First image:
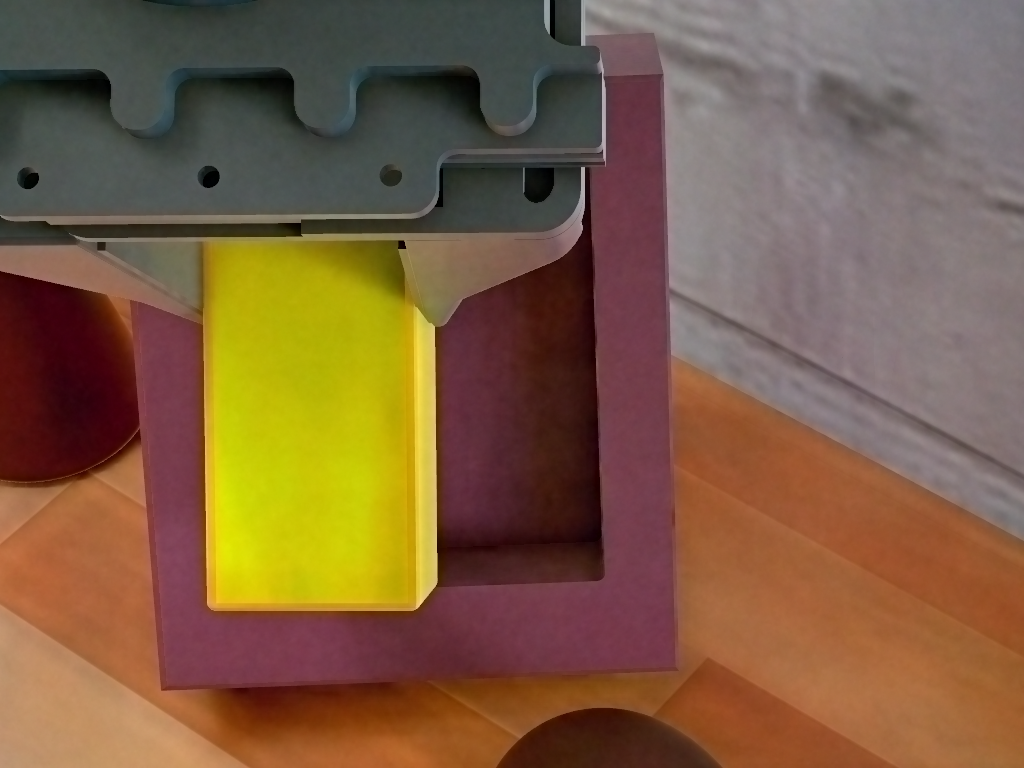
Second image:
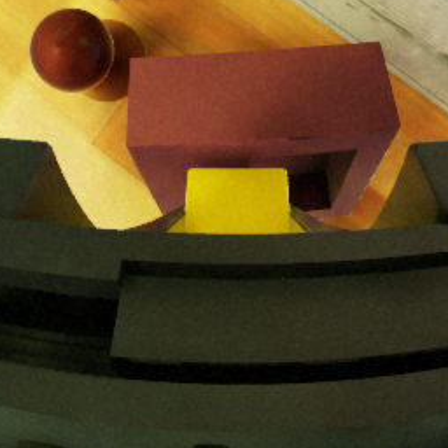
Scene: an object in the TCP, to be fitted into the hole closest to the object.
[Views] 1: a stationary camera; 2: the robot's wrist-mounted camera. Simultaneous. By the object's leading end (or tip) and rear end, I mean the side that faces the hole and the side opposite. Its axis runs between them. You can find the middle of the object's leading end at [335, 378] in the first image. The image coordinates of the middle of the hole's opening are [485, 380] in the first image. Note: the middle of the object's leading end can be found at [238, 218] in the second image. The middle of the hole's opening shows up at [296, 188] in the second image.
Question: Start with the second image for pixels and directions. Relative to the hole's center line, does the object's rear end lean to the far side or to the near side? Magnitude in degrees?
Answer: near side, 15 deg
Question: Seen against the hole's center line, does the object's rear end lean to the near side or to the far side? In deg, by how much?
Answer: near side, 15 deg
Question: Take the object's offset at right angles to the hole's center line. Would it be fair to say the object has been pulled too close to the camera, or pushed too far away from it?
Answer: pulled
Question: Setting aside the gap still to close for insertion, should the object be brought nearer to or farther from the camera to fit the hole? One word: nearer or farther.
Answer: farther
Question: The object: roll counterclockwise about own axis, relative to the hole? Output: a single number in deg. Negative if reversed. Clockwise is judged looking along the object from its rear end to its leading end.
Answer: -1
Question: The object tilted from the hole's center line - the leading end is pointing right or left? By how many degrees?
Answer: right, 3 deg
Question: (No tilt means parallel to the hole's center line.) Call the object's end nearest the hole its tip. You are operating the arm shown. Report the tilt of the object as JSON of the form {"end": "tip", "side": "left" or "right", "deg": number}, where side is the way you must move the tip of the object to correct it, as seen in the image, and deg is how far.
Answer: {"end": "tip", "side": "left", "deg": 3}
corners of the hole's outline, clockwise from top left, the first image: [360, 171], [591, 161], [605, 580], [383, 589]
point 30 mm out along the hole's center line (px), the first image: [484, 446]
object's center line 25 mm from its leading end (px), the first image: [312, 387]
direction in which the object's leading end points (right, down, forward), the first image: [0.07, -0.05, 1.00]
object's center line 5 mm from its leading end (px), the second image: [238, 231]
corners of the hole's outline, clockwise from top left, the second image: [249, 158], [358, 148], [330, 208], [249, 216]
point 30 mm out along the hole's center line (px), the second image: [306, 270]
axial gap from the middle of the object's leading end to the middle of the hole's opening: 0.0106 m
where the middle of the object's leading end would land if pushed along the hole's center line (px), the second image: [236, 189]
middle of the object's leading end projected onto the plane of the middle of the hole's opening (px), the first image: [339, 356]
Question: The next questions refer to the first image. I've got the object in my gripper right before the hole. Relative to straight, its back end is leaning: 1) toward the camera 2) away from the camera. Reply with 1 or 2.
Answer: 1
